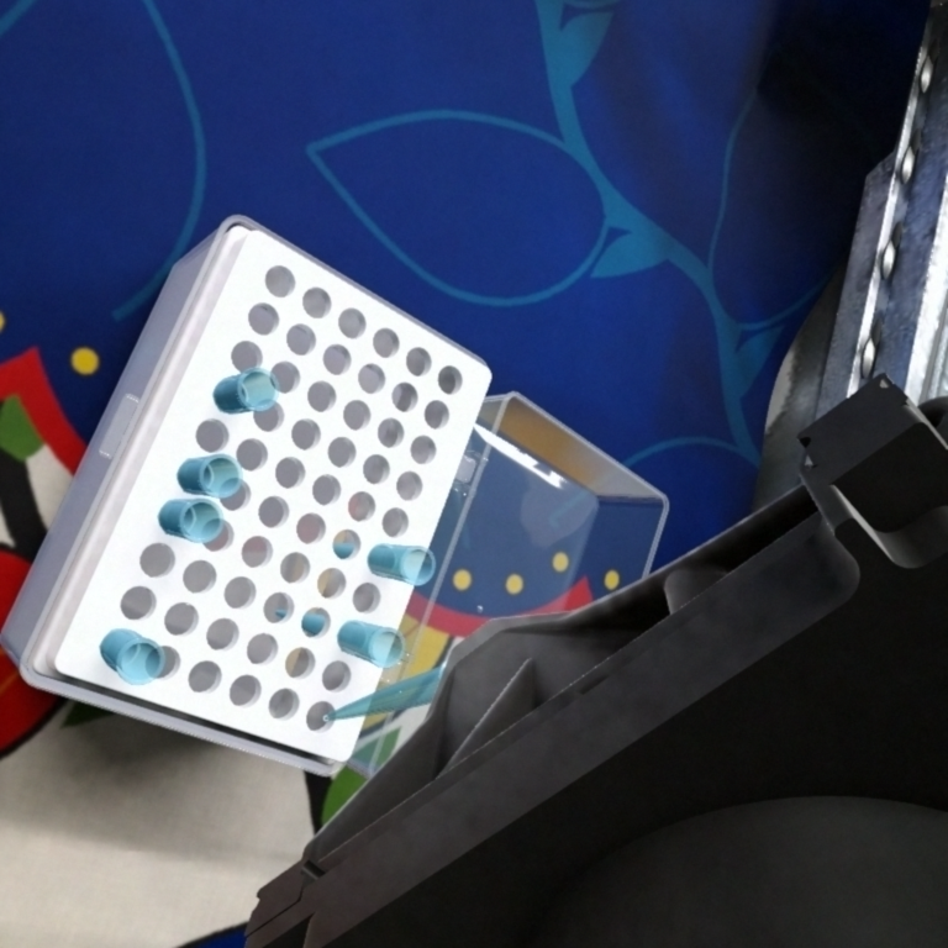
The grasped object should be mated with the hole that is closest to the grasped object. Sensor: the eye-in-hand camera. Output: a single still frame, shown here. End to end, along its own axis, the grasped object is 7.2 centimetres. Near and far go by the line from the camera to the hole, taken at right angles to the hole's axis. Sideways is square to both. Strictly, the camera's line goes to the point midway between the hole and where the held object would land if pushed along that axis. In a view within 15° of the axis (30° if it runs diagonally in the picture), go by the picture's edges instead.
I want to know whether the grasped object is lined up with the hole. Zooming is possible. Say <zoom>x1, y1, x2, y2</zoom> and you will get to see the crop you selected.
<zoom>270, 670, 400, 800</zoom>
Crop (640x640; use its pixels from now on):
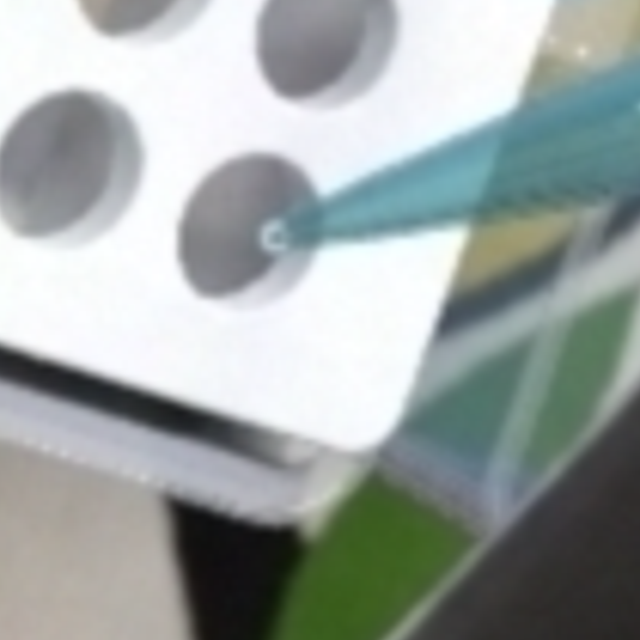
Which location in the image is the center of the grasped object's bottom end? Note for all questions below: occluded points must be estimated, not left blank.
[276, 237]
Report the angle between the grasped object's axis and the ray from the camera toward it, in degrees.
32.0
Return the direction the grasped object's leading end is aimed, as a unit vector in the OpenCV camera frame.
[-0.62, 0.33, 0.71]
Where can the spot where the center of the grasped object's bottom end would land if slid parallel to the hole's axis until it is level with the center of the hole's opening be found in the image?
[252, 226]
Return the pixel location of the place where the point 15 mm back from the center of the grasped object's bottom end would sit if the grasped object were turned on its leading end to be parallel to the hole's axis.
[406, 297]
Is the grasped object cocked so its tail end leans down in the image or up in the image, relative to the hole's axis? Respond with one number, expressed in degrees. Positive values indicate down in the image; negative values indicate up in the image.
-20.1
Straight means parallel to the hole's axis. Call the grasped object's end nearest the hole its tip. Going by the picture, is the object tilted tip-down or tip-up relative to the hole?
tip-down
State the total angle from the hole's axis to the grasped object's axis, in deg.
20.1
